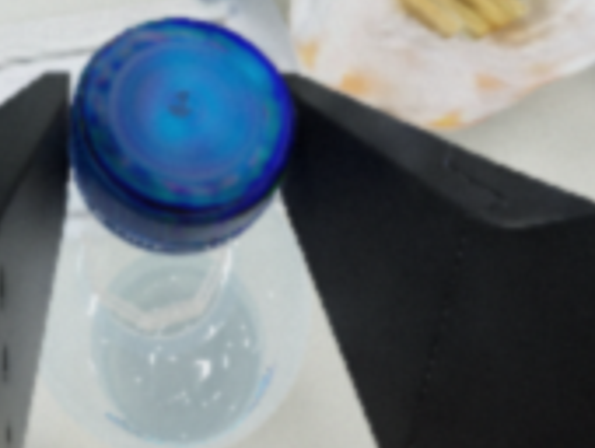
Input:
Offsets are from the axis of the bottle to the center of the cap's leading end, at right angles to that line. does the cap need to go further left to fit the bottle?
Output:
yes
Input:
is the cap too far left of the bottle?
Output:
no
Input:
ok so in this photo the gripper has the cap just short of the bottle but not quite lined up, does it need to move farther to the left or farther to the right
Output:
farther to the left
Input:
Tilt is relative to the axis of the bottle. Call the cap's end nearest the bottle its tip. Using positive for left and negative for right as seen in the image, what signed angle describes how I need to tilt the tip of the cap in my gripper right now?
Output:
-9°
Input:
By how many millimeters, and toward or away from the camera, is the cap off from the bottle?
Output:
7 mm away from the camera.
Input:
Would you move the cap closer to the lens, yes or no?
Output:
Yes
